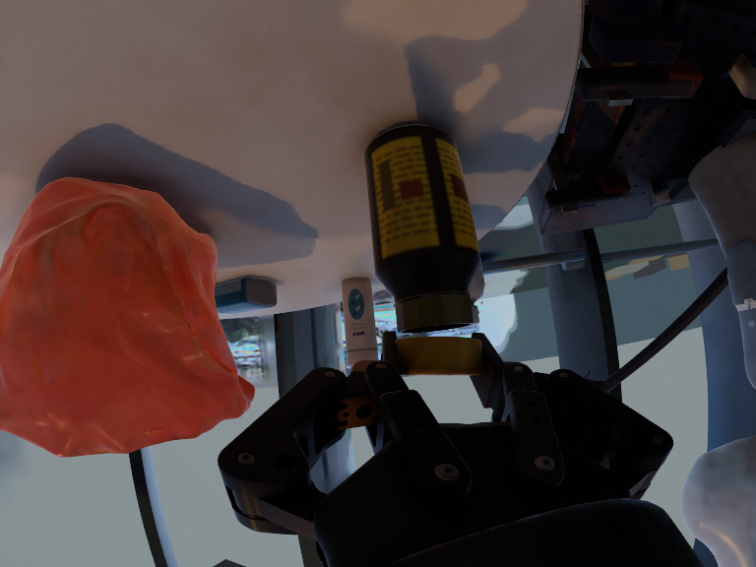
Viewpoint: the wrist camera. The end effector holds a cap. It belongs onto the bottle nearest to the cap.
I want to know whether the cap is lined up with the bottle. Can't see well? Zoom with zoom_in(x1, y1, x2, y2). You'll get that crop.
zoom_in(350, 260, 510, 420)
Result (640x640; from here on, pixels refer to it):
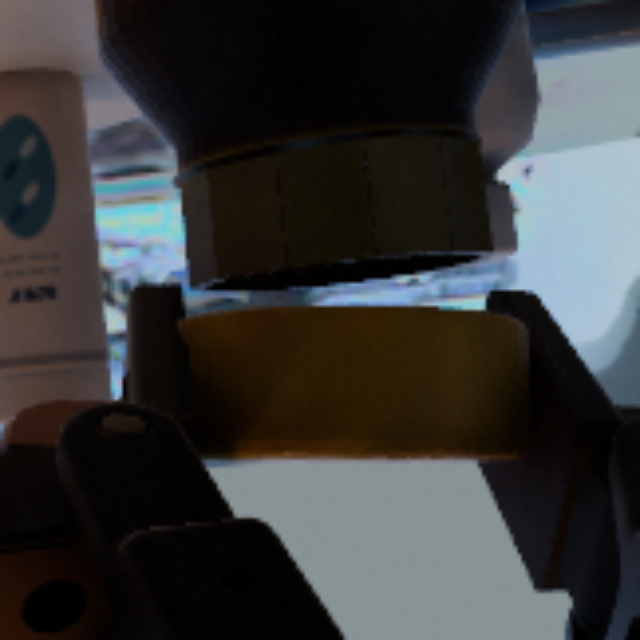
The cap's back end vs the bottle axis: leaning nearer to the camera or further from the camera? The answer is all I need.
Nearer
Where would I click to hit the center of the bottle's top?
[343, 275]
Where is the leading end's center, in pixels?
[349, 322]
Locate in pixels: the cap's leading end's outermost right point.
[526, 321]
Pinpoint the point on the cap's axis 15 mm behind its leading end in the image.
[346, 449]
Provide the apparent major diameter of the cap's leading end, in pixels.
356 px
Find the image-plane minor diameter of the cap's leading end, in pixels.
39 px
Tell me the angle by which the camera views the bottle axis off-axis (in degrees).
86 deg
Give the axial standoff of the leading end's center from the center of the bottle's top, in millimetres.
5.6 mm
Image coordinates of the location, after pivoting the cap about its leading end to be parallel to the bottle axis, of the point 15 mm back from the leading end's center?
[362, 448]
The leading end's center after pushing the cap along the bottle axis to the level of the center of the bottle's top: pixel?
[343, 275]
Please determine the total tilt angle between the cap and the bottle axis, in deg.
8 deg
